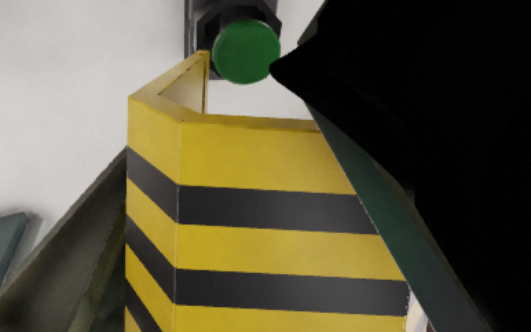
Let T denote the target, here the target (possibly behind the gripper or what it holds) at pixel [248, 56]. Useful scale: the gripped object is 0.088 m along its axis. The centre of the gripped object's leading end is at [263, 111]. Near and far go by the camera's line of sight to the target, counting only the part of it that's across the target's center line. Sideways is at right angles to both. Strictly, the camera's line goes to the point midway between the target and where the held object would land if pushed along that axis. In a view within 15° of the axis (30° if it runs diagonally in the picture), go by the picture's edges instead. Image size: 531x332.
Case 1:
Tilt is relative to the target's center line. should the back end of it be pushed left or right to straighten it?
right
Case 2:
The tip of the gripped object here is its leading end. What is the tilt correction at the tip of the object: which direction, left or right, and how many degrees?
Left, 4°
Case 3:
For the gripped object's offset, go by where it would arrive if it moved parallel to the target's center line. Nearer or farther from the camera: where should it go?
nearer
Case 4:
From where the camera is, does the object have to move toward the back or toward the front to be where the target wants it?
front
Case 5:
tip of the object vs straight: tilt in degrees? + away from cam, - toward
+23°
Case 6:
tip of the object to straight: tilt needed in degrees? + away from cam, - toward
-23°
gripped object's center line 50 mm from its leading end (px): [272, 167]
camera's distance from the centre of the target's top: 14.0 cm
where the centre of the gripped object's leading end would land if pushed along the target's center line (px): [253, 89]
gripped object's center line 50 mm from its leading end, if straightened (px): [311, 213]
